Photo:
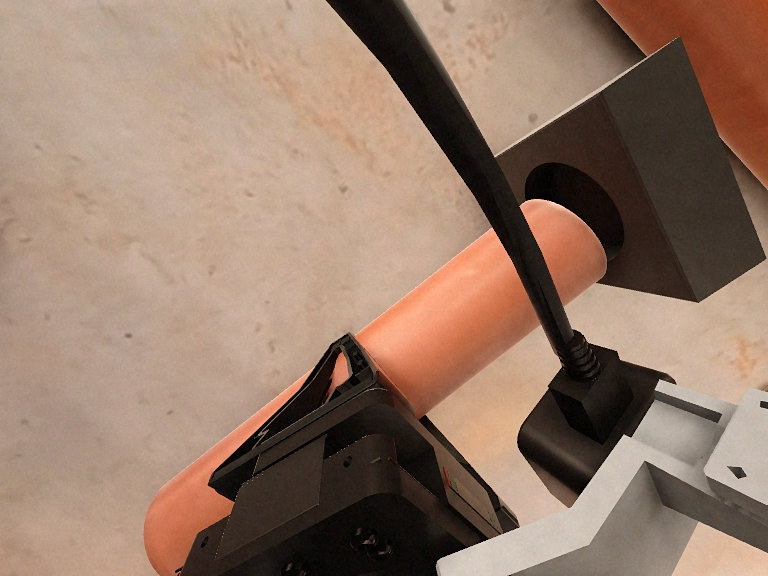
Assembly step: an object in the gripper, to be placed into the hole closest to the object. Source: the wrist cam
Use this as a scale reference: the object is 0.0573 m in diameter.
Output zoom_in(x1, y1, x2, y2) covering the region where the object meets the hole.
zoom_in(280, 20, 640, 380)
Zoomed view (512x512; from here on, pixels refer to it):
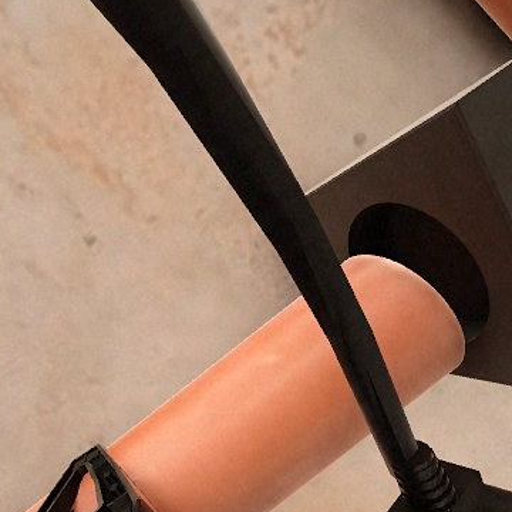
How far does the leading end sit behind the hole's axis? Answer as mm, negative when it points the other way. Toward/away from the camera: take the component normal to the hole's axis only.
+10.0
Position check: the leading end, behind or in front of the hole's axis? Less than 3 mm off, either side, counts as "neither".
Behind
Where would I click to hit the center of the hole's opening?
(408, 278)
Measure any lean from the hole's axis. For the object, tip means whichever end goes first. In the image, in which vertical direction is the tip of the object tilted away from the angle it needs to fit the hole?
Up
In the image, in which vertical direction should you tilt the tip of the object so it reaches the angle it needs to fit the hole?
Down
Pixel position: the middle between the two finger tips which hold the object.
(133, 501)
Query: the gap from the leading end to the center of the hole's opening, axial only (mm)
7.2
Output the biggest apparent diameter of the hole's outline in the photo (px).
171
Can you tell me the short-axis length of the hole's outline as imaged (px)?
106
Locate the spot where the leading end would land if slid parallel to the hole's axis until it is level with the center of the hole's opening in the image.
(409, 304)
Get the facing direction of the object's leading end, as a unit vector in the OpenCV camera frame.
[0.79, -0.62, -0.02]
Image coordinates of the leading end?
(394, 315)
